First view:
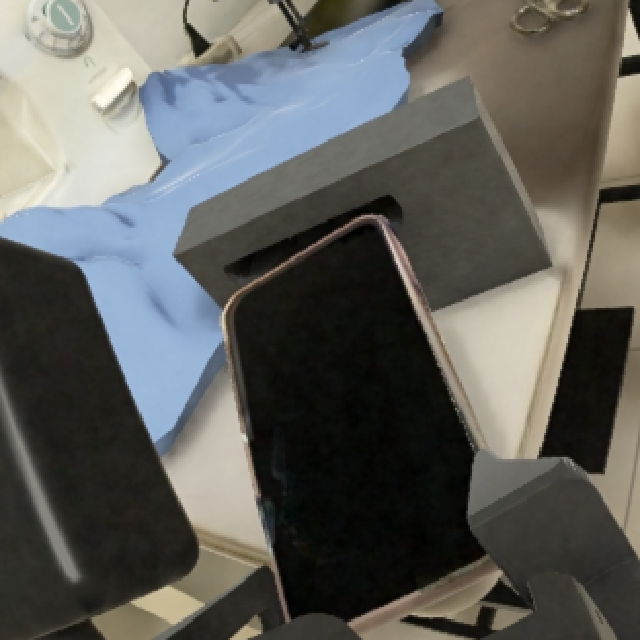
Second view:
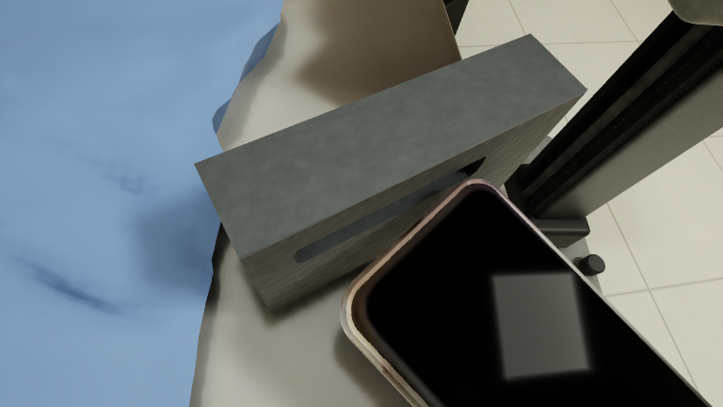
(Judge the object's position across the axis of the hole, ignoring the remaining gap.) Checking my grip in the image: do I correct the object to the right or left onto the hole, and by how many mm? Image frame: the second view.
Right, 2.1 mm
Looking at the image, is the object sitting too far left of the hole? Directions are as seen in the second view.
Yes
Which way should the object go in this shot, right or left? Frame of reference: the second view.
It should go right.
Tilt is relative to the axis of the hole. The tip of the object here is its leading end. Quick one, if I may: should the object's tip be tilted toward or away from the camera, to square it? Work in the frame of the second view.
Away
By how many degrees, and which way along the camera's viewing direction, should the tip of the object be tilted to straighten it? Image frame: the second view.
12° away from the camera
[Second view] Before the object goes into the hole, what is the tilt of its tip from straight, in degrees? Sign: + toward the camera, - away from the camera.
+12°
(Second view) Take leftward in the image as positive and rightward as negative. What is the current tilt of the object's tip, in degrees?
10°
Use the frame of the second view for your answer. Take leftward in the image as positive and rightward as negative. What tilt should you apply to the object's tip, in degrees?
-10°
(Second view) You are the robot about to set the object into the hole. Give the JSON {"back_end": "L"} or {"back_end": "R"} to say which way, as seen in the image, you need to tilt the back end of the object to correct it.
{"back_end": "L"}
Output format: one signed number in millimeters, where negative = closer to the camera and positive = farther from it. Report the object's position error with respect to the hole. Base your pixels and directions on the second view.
-2.0
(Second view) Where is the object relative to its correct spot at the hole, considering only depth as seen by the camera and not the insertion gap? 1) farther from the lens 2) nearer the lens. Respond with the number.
2
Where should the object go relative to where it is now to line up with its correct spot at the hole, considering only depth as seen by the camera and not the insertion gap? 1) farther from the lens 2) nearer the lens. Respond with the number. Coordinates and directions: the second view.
1
